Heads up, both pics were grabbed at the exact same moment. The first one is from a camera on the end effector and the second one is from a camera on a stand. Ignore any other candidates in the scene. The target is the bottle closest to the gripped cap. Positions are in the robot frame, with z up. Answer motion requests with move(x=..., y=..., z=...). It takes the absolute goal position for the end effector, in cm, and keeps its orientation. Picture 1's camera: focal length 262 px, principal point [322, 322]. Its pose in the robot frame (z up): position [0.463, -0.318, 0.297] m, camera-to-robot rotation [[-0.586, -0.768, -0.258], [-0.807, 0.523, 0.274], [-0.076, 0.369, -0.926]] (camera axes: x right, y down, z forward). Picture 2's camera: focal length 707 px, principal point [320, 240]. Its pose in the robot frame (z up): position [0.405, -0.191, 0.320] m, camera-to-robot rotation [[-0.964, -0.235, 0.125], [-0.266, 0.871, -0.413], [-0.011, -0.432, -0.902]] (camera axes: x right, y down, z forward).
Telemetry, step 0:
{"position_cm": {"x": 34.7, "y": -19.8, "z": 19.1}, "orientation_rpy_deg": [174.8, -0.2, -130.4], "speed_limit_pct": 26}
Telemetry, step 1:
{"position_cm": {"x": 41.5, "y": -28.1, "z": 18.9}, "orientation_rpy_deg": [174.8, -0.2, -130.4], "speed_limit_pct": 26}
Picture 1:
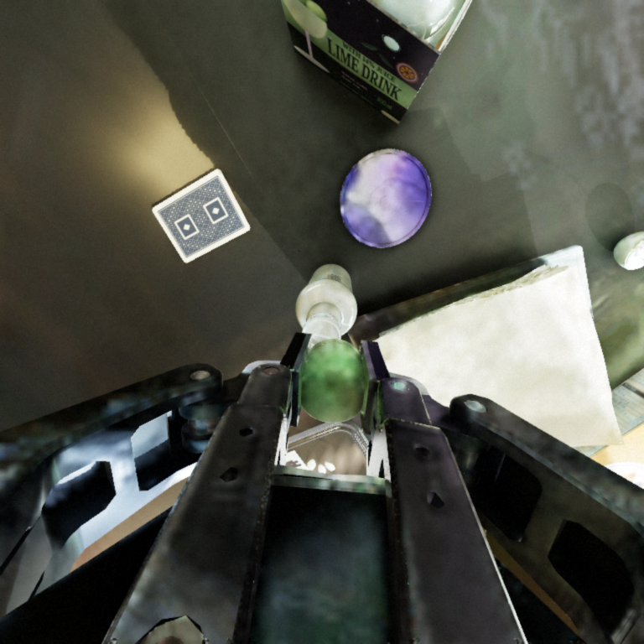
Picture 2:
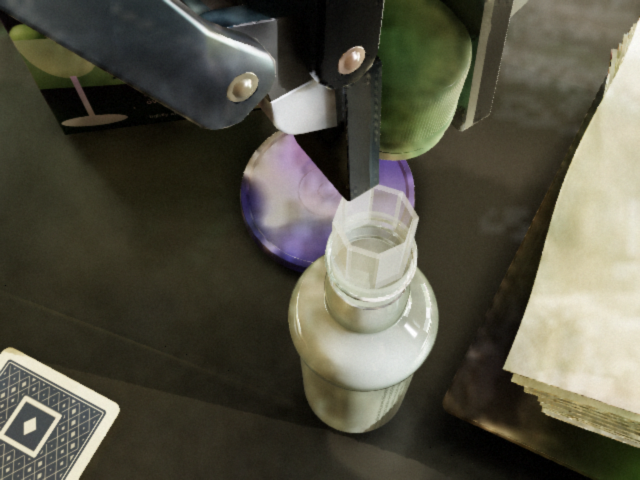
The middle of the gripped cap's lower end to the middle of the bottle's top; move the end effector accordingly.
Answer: move(x=41.4, y=-26.8, z=16.2)
